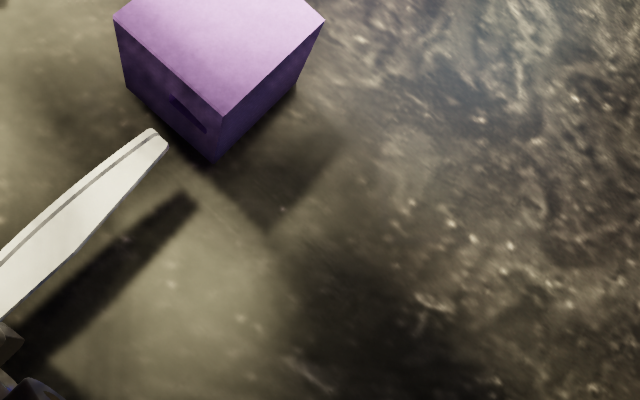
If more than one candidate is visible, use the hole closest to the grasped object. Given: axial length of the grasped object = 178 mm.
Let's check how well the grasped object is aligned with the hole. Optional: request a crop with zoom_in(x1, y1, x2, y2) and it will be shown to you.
zoom_in(60, 40, 270, 250)
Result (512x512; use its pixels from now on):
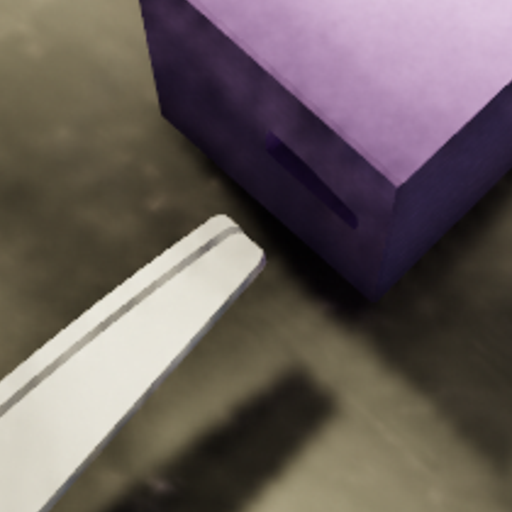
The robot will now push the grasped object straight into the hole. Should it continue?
Not yet. Tilt the grasped object's back end 4° closer to the camera, pivoting on its leading end. Then push it straight in.
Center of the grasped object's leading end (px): (244, 235)
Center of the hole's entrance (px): (311, 180)
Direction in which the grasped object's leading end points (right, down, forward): [0.64, -0.71, 0.29]
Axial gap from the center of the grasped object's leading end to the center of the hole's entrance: 9.5 mm
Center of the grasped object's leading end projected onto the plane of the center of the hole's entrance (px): (307, 178)
